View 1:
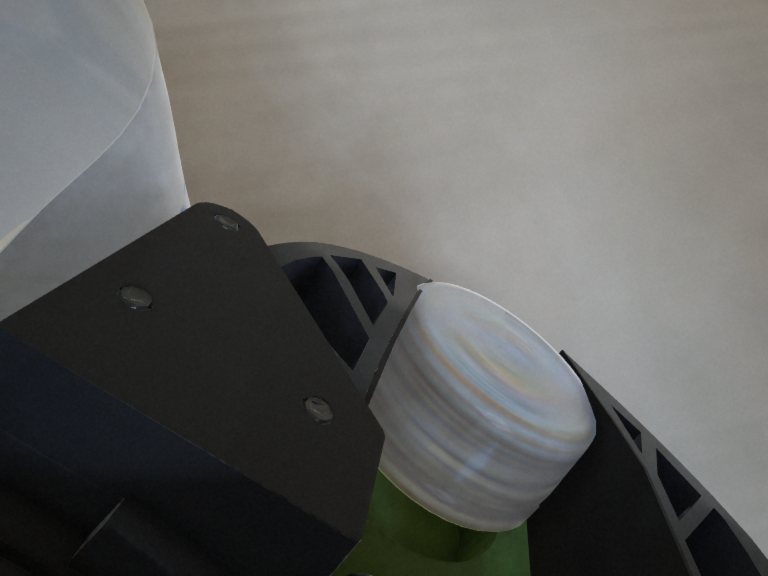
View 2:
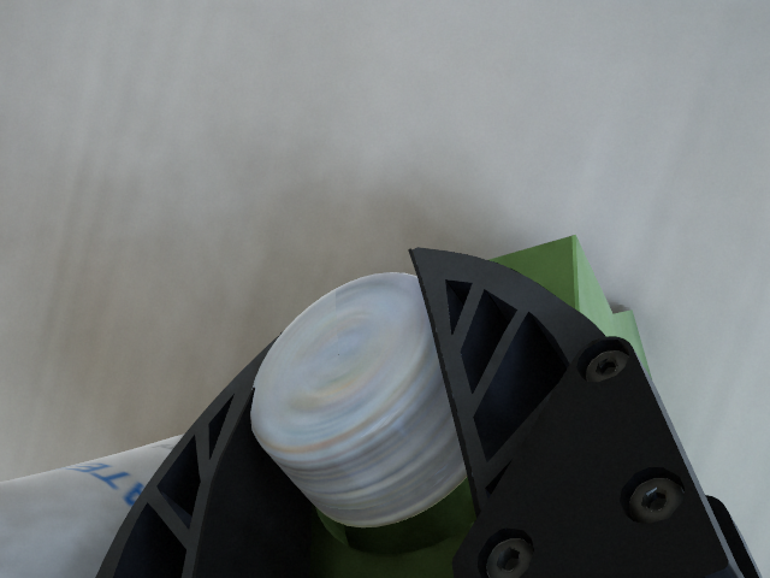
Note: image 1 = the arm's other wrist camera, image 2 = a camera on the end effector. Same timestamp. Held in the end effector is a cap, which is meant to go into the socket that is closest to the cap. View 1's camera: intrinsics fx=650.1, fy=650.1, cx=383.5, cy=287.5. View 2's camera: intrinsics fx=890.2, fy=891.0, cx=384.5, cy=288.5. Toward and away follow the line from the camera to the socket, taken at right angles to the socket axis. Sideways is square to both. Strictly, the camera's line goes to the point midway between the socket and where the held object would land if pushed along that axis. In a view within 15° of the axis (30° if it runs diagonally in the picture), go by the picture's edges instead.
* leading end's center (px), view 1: (438,434)
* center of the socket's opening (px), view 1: (408,450)
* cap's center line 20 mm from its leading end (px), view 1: (504,355)
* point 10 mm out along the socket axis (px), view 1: (440,417)
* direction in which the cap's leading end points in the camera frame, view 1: [-0.52, 0.75, 0.40]
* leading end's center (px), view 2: (402,425)
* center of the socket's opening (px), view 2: (415,445)
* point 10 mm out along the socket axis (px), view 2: (391,413)
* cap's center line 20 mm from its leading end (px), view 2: (340,357)
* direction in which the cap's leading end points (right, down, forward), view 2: [0.52, 0.65, 0.55]
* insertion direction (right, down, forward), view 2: [0.46, 0.67, 0.58]
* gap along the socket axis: 8.2 mm
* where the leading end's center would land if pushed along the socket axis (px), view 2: (422,451)
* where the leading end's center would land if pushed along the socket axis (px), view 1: (411,461)

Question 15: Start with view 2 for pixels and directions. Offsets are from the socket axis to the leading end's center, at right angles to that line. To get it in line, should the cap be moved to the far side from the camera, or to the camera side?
To the far side from the camera, 2.4 mm.

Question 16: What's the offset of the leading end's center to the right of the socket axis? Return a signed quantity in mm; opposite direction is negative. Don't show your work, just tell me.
0.2

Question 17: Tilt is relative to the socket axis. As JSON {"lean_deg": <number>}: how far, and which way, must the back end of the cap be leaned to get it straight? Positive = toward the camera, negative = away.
{"lean_deg": 3}

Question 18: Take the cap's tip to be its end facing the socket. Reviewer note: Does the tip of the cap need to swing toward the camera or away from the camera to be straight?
The tip needs to swing 3° away from the camera.

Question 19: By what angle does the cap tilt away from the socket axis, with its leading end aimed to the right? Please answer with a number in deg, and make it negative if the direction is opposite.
4

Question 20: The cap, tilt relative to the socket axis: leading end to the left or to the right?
right
